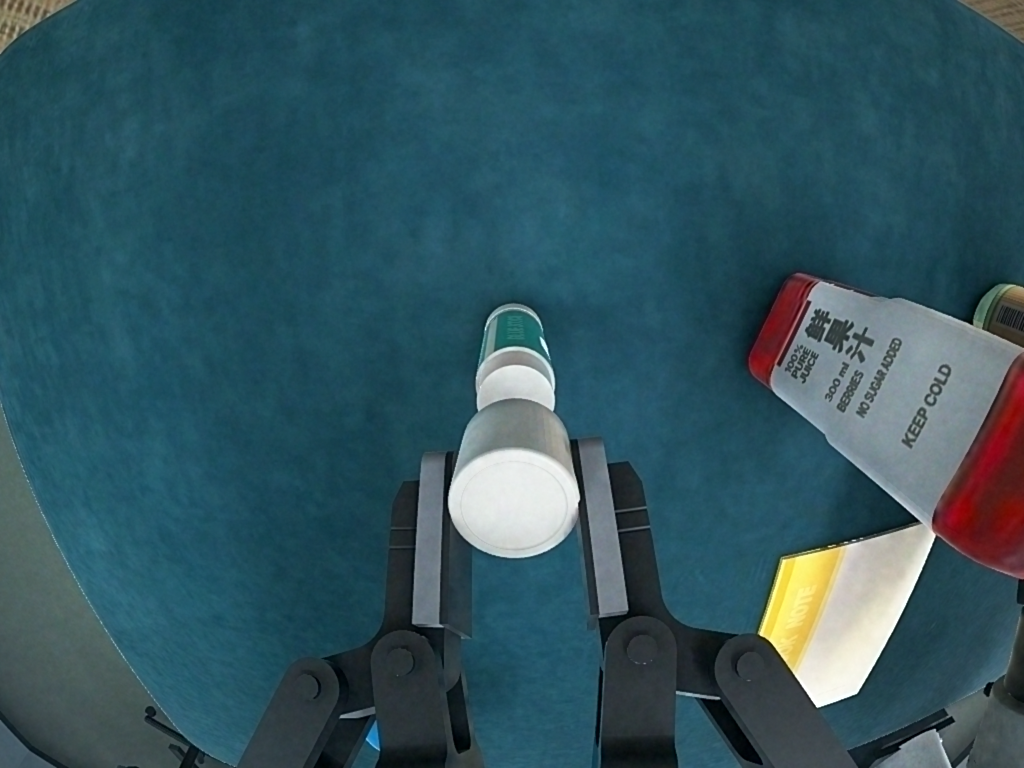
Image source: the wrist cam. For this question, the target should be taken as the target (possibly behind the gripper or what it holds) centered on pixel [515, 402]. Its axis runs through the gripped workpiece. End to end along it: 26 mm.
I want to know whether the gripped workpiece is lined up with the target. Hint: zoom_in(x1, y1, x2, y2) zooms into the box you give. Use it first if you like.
zoom_in(360, 330, 630, 600)
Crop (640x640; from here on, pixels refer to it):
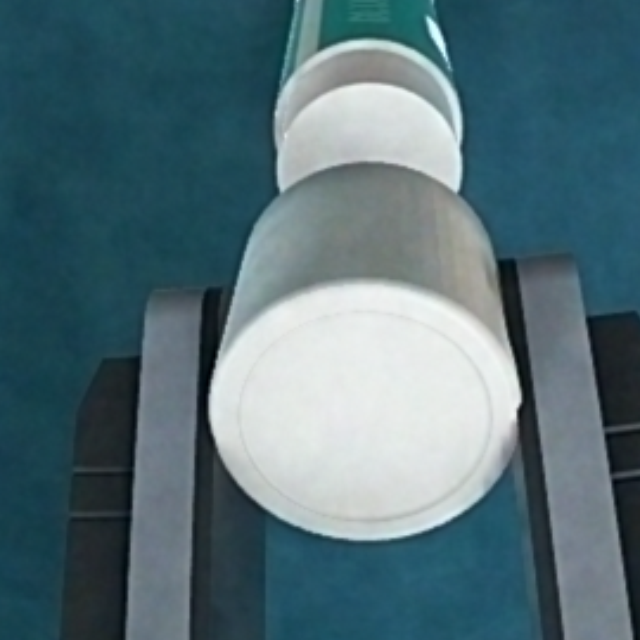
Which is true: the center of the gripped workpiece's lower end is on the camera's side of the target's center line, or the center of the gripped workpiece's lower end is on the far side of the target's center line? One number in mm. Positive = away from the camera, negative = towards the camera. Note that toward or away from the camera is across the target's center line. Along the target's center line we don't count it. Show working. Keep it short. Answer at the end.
Leading end at [369, 279], target at [369, 171]
Gap along the axis ≈ 24.8 mm
Pushed straight on, it lands at [368, 183]
Its miss has a component of 11.7 px away from the camera
Scale that way ≈ 7.82 px/mm
Offset = 11.7 / 7.82 = 1.5 mm
So: 1.5
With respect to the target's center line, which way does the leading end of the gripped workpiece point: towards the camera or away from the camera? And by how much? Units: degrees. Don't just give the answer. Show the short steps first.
Leading end at [369, 279]
20 mm back along its center line: [366, 384]
If it were straight, that would be at [370, 387]
The difference has a component of 3.2 px towards the camera
At about 9.98 px/mm, that's 3.2 / 9.98 = 0.3 mm
Its rear end leans asin(0.3 / 20) = 1° that way, so its leading end points away from the camera
So: 1° away
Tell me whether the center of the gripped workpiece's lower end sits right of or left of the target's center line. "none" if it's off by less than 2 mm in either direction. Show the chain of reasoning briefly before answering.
Leading end at [369, 279], target at [369, 171]
Gap along the axis ≈ 24.8 mm
Pushed straight on, it lands at [368, 183]
Its miss has a component of 1.4 px left
Scale that way ≈ 8.45 px/mm
Offset = 1.4 / 8.45 = 0.2 mm
So: none
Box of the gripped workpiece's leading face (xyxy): [243, 161, 495, 386]
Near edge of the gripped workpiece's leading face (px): [367, 160]
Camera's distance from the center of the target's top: 13.9 cm
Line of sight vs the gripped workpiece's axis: 26°
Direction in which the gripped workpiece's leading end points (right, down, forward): [0.02, -0.32, 0.95]
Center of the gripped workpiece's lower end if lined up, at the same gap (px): [370, 265]
